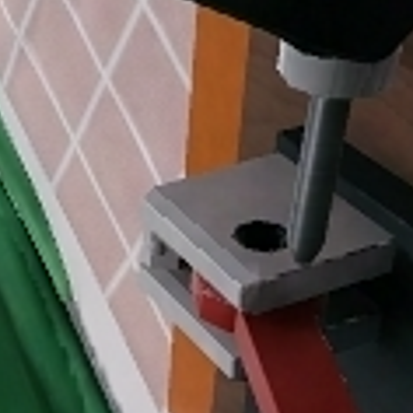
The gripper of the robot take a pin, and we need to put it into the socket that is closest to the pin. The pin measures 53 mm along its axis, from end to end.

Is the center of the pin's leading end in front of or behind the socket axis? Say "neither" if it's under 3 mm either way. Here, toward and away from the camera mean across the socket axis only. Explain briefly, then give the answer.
Leading end at (301, 261), socket at (263, 236)
Gap along the axis ≈ 1.4 mm
Pushed straight in, it lands at (300, 269)
Its miss has a component of 28.4 px toward the viewer
Scale that way ≈ 3.98 px/mm
Offset = 28.4 / 3.98 = 7.1 mm
=> In front

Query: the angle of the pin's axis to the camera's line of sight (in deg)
61

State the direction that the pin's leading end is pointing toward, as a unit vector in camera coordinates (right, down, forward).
[-0.02, 0.86, 0.51]

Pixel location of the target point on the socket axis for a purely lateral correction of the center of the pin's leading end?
(264, 228)

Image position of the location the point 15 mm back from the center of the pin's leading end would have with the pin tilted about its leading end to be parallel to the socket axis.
(315, 164)
